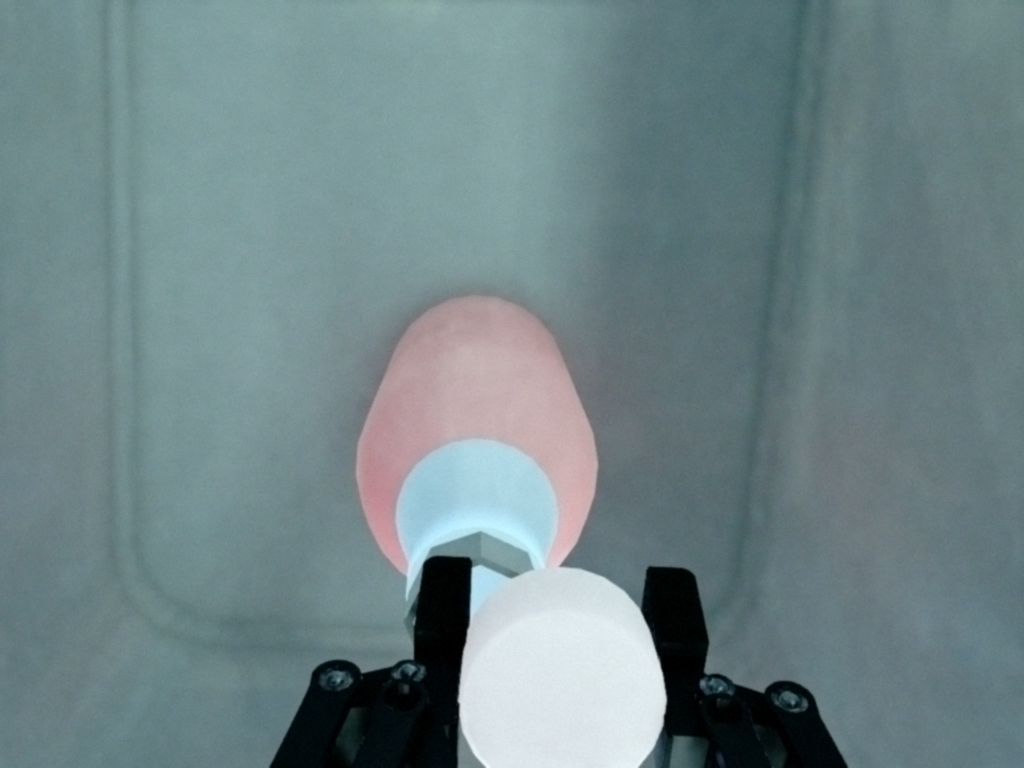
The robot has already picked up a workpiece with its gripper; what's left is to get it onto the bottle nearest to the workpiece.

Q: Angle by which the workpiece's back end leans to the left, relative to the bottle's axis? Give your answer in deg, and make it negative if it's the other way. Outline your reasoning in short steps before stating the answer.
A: Leading end at (557, 657)
10 mm back along its center line: (560, 686)
If it were straight, that would be at (562, 687)
The difference has a component of 2.1 px to the left
At about 6.75 px/mm, that's 2.1 / 6.75 = 0.3 mm
Its back end leans asin(0.3 / 10) = 2° that way, so its leading end points to the right
Final answer: +2

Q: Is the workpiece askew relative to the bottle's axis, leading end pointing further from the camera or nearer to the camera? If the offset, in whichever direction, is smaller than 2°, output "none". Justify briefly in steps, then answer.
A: If it were straight, the workpiece would be seen about 26° from end-on
It's seen about 25° from end-on
Its back end leans 26 - 25 = 1° nearer to the camera, so its leading end points further from the camera
Final answer: none

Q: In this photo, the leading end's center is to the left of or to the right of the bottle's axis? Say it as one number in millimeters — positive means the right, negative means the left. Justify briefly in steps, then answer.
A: Leading end at (557, 657), bottle at (476, 625)
Gap along the axis ≈ 15.0 mm
Pushed straight on, it lands at (551, 617)
Its miss has a component of 75.5 px to the right
Scale that way ≈ 5.86 px/mm
Offset = 75.5 / 5.86 = 12.9 mm
Final answer: +12.9

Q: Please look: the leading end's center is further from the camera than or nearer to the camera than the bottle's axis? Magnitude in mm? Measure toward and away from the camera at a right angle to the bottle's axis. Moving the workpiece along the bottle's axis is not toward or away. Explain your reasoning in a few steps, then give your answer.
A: Leading end at (557, 657), bottle at (476, 625)
Gap along the axis ≈ 15.0 mm
Pushed straight on, it lands at (551, 617)
Its miss has a component of 2.0 px nearer to the camera
Scale that way ≈ 5.46 px/mm
Offset = 2.0 / 5.46 = 0.4 mm
Final answer: 0.4 mm nearer
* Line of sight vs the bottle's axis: 24°
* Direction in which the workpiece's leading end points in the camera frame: [0.00, -0.19, 0.98]
